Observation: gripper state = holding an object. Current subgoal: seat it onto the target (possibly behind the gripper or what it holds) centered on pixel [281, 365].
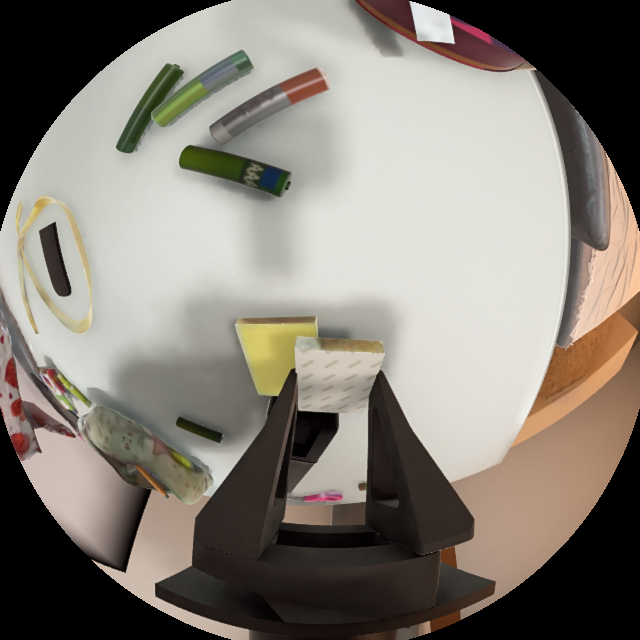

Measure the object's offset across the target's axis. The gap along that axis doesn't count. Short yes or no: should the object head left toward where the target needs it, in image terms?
Yes
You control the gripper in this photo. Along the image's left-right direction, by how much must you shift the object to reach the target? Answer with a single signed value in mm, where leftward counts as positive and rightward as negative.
+27 mm
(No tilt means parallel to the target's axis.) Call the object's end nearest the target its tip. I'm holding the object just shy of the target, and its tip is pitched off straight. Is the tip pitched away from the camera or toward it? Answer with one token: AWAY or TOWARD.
TOWARD
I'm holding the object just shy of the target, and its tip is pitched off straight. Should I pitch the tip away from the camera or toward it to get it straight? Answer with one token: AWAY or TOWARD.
AWAY
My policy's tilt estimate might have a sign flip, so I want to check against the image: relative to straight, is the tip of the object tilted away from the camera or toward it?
The tip is tilted toward the camera.
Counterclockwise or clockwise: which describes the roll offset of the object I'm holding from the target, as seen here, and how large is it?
Clockwise, 6°.
